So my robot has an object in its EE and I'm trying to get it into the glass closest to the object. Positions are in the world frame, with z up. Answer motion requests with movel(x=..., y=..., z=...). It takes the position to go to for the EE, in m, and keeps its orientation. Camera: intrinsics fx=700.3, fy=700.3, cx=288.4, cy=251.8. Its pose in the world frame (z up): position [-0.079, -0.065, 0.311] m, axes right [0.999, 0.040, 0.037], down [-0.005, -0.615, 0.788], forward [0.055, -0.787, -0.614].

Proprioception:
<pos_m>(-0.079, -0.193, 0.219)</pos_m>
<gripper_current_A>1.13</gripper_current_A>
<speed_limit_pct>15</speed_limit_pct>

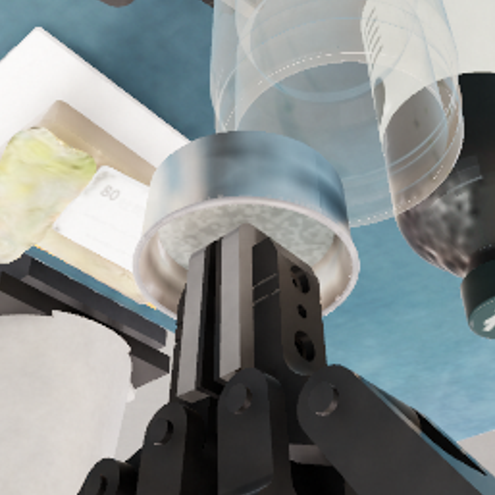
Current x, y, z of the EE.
(-0.079, -0.193, 0.219)
